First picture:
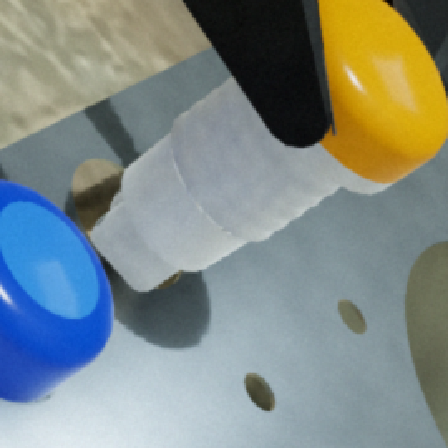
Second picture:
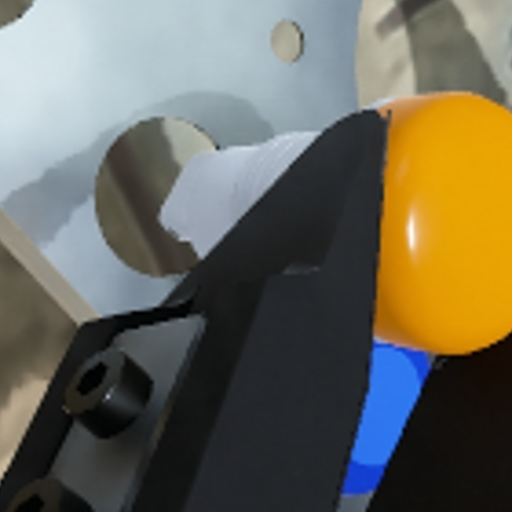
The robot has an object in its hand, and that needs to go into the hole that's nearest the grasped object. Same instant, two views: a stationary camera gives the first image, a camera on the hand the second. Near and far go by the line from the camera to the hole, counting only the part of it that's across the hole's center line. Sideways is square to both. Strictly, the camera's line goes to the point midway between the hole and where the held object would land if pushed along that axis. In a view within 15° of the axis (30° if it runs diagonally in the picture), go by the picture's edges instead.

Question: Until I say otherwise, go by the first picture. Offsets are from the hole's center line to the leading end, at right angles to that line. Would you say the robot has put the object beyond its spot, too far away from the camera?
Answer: No

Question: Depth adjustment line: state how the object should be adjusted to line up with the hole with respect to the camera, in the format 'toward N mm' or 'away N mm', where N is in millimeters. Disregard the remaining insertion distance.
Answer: away 5.6 mm

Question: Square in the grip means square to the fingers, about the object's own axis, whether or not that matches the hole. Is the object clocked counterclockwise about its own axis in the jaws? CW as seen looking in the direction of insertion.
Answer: yes

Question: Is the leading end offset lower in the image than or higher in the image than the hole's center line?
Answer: lower

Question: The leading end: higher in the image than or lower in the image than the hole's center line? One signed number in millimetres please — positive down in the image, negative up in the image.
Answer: 2.4
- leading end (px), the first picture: (124, 247)
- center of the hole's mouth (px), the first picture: (128, 222)
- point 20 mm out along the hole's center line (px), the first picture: (228, 147)
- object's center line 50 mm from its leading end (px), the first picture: (394, 54)
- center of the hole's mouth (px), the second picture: (167, 197)
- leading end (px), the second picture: (204, 212)
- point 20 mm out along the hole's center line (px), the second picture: (256, 200)
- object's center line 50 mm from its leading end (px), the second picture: (491, 224)
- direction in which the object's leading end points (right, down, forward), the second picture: [-0.66, -0.01, 0.75]
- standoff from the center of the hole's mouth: 0.4 mm
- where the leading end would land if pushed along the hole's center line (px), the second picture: (202, 212)
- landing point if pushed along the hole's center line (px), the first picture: (122, 249)

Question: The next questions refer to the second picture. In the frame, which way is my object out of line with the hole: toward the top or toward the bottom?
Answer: bottom
